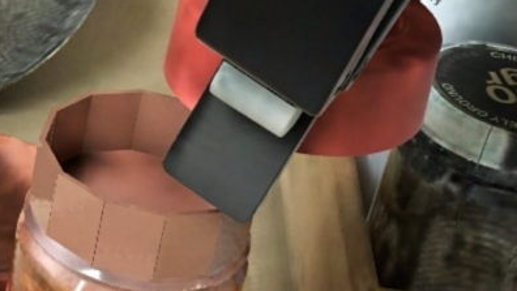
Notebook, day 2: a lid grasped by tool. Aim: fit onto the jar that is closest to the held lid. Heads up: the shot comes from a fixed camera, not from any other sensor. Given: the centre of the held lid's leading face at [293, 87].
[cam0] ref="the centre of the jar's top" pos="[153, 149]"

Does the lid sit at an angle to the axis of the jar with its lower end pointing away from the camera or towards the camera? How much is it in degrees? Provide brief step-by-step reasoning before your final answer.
Lower end at [293, 87]
10 mm back along its center line: [302, 46]
If it were straight, that would be at [303, 46]
The difference has a component of 0.6 px away from the camera
At about 2.2 px/mm, that's 0.6 / 2.2 = 0.3 mm
Its tail end leans asin(0.3 / 10) = 2° that way, so its lower end points towards the camera
=> 2° towards

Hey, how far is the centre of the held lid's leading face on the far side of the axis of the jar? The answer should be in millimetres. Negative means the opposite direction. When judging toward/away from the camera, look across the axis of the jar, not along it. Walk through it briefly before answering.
Lower end at [293, 87], jar at [153, 149]
Gap along the axis ≈ 19.4 mm
Pushed straight on, it lands at [274, 162]
Its miss has a component of 14.8 px away from the camera
Scale that way ≈ 2.41 px/mm
Offset = 14.8 / 2.41 = 6.1 mm
=> 6.1

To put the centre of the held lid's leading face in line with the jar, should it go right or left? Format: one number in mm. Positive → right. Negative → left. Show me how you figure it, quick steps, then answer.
Lower end at [293, 87], jar at [153, 149]
Gap along the axis ≈ 19.4 mm
Pushed straight on, it lands at [274, 162]
Its miss has a component of 120.8 px right
Scale that way ≈ 4.61 px/mm
Offset = 120.8 / 4.61 = 26.2 mm
=> -26.2

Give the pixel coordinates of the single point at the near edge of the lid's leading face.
[282, 151]

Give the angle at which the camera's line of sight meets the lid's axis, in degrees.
63

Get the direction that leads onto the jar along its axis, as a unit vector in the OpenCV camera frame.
[-0.16, 0.86, 0.49]

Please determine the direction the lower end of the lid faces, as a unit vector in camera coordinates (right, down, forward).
[-0.15, 0.87, 0.47]
